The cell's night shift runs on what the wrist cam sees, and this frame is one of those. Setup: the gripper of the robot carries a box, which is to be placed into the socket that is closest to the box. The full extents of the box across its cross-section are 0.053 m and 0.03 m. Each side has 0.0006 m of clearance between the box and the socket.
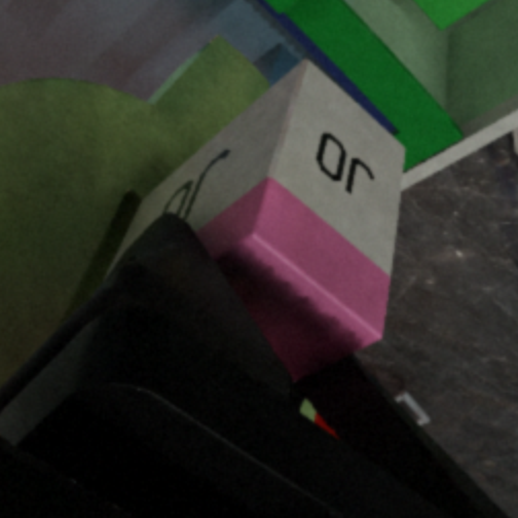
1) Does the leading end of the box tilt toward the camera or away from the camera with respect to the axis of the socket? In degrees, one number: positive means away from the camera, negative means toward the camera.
1.0

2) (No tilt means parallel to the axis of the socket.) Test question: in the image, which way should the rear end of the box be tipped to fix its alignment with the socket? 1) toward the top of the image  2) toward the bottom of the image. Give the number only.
2

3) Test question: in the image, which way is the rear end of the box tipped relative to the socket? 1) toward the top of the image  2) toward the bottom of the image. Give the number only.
1

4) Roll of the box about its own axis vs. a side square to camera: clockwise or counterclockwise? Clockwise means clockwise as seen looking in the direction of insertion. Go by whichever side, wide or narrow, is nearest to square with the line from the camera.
Counterclockwise

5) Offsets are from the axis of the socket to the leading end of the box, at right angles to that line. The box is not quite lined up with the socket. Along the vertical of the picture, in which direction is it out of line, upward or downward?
Downward
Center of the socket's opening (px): (139, 304)
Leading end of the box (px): (157, 312)
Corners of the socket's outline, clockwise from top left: (128, 187), (217, 262), (153, 436), (42, 357)
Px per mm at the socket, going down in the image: 4.3
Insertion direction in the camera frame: [-0.62, 0.38, 0.68]
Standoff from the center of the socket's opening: 0.37 cm
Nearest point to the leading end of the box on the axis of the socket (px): (149, 299)
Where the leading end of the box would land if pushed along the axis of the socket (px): (147, 317)
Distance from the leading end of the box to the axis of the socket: 0.35 cm
